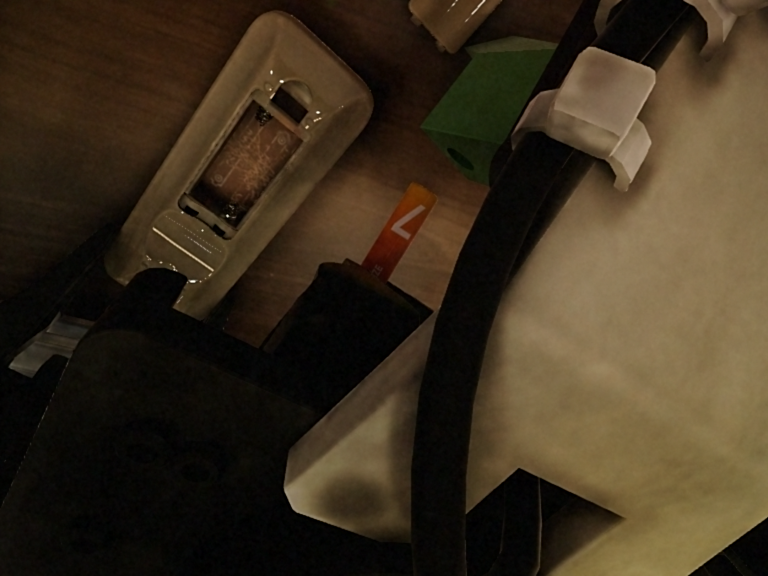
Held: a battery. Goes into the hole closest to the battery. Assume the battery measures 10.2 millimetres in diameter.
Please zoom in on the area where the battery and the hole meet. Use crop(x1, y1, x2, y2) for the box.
crop(280, 80, 500, 300)
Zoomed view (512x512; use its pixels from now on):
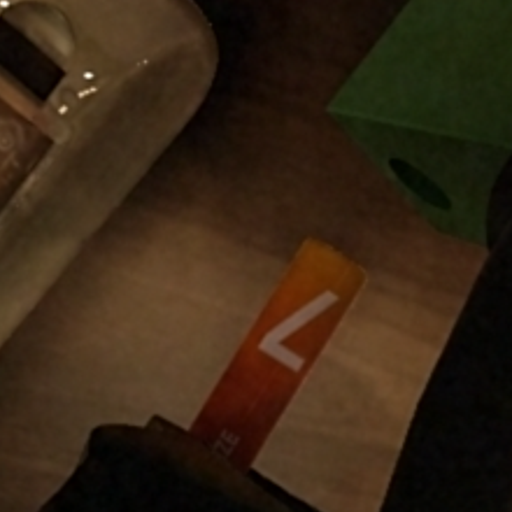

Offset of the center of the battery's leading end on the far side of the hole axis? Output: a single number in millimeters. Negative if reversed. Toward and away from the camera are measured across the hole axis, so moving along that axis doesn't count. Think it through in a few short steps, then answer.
Leading end at (338, 256), hole at (419, 184)
Gap along the axis ≈ 14.9 mm
Pushed straight in, it lands at (407, 169)
Its miss has a component of 3.4 px closer to the camera
Scale that way ≈ 1.95 px/mm
Offset = 3.4 / 1.95 = 1.7 mm
=> -1.7

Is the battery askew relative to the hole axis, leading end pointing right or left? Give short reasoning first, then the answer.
Leading end at (338, 256)
30 mm back along its center line: (224, 441)
If it were straight, that would be at (203, 427)
The difference has a component of 24.1 px right
At about 7.17 px/mm, that's 24.1 / 7.17 = 3.4 mm
Its back end leans asin(3.4 / 30) = 7° that way, so its leading end points left
=> left

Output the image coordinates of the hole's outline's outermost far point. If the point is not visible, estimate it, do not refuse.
(413, 192)

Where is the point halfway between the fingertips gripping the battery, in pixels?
(185, 488)
